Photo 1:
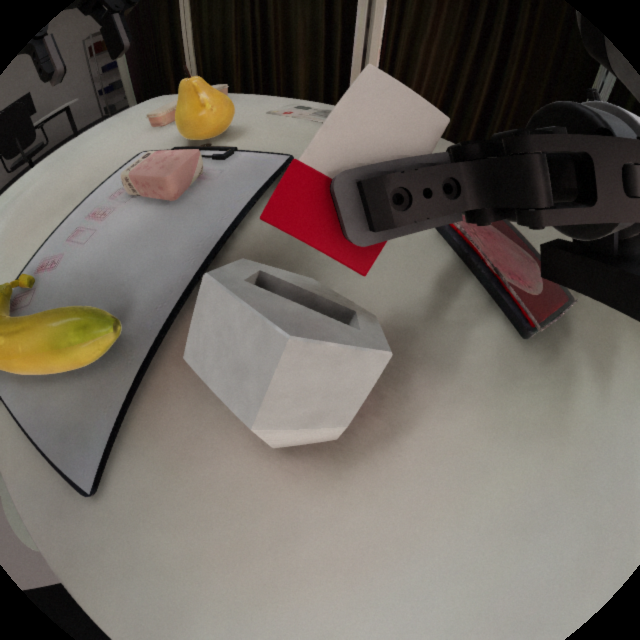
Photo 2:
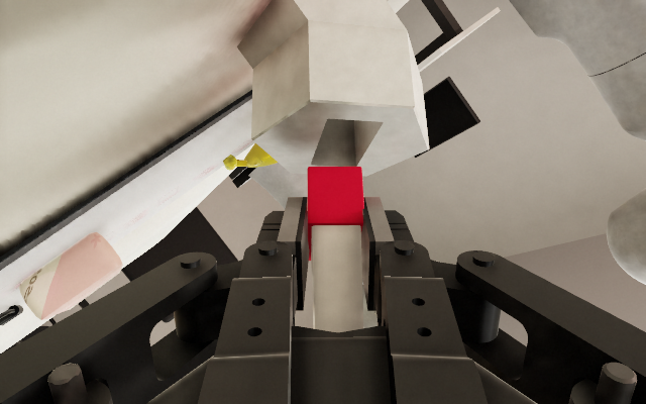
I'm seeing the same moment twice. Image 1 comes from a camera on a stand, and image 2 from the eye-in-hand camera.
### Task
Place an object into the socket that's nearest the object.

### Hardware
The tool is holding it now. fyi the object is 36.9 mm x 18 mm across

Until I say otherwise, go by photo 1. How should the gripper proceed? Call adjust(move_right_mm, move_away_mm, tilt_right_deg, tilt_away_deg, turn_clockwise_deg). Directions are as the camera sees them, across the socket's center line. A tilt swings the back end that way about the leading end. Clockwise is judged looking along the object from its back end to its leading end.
adjust(4.8, -4.0, -6, -2, 8)
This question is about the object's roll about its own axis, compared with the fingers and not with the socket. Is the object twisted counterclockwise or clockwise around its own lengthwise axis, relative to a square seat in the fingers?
clockwise
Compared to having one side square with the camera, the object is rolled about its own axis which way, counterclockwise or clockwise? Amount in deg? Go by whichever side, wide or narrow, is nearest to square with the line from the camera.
counterclockwise, 6.0 degrees
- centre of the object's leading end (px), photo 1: (312, 244)
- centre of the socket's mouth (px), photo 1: (305, 297)
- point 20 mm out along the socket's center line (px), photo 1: (330, 240)
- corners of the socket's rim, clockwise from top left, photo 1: (243, 280), (260, 270), (355, 311), (360, 330)
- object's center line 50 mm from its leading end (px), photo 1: (387, 122)
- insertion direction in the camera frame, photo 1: [-0.40, 0.86, 0.32]
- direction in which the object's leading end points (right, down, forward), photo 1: [-0.50, 0.82, 0.28]
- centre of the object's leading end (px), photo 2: (332, 190)
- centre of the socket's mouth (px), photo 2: (343, 145)
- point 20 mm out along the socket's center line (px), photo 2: (345, 197)
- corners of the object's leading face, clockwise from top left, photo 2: (307, 165), (362, 165), (352, 211), (307, 211)
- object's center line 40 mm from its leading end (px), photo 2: (335, 300)
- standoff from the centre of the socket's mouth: 16.1 mm
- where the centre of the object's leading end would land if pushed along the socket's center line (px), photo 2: (330, 150)
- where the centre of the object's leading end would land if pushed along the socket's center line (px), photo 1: (293, 288)
